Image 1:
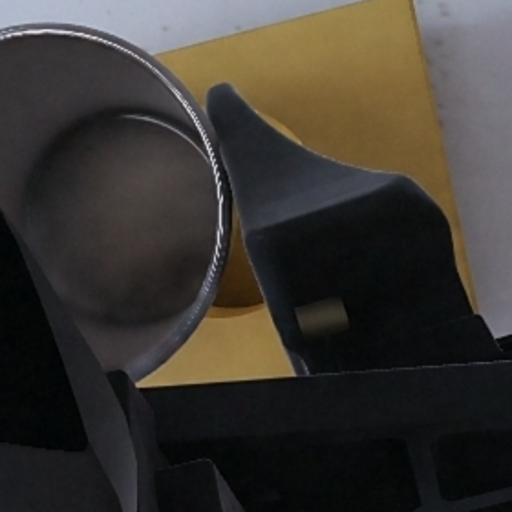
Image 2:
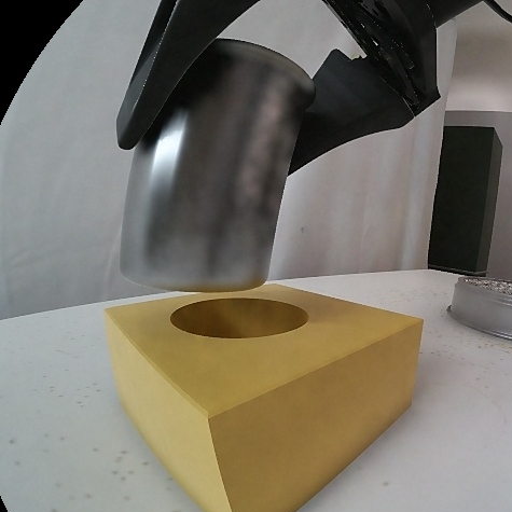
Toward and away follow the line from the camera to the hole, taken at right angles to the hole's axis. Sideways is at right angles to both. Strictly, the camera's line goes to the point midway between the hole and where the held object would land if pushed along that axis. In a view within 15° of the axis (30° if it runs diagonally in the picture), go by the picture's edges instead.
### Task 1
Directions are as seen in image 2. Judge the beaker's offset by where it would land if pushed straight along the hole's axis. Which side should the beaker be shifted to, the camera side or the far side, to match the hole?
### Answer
The far side, 9.3 mm.
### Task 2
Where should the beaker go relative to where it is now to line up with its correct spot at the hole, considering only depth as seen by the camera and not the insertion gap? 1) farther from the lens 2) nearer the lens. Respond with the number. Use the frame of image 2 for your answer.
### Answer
1
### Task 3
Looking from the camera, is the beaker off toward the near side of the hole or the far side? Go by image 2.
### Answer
Near side
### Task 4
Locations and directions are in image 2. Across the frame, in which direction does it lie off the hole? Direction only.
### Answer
left
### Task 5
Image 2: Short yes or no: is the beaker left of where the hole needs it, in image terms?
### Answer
Yes
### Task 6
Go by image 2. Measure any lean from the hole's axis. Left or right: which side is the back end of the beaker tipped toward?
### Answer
Right
